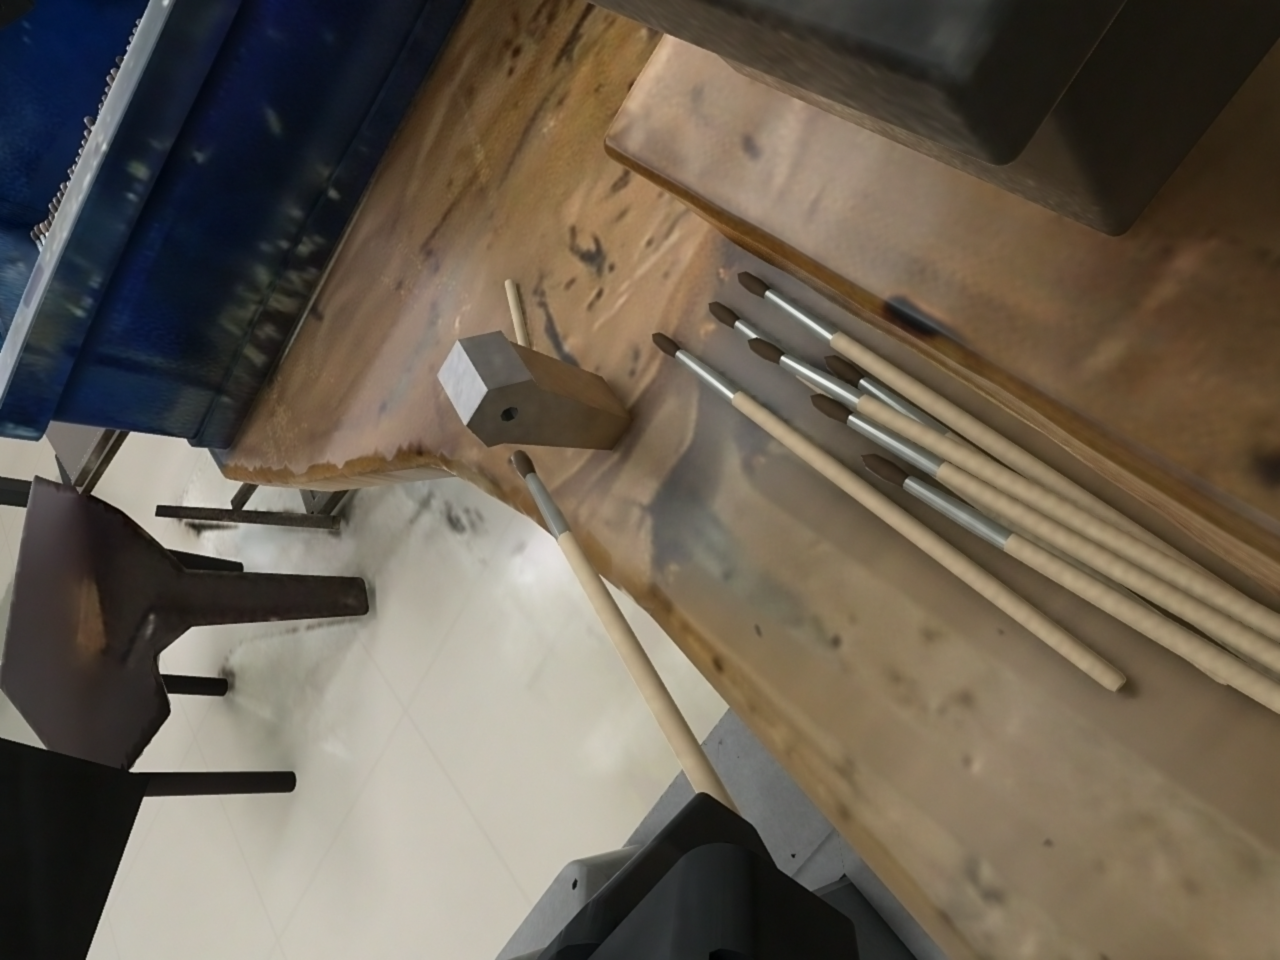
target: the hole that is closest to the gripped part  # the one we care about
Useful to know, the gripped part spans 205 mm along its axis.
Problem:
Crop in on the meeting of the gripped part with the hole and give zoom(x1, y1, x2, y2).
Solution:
zoom(450, 400, 580, 530)
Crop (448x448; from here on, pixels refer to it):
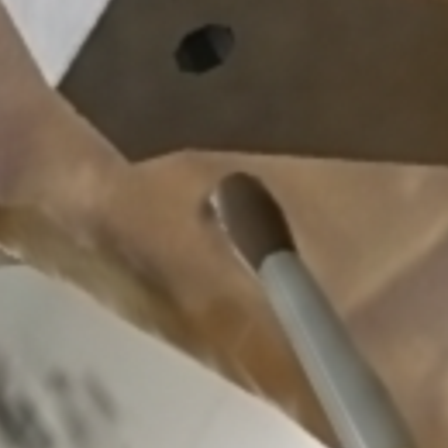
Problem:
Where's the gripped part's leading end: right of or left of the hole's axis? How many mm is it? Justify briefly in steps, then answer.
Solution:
Leading end at (226, 175), hole at (204, 49)
Gap along the axis ≈ 15.8 mm
Pushed straight in, it lands at (166, 73)
Its miss has a component of 45.4 px left
Scale that way ≈ 9.68 px/mm
Offset = 45.4 / 9.68 = 4.7 mm
Answer: left, 4.7 mm
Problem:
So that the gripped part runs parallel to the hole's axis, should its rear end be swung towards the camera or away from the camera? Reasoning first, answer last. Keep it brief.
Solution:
If it were straight, the gripped part would be seen about 51° from end-on
It's seen about 35° from end-on
Its rear end leans 51 - 35 = 16° towards the camera, so its leading end points away from the camera
Answer: away
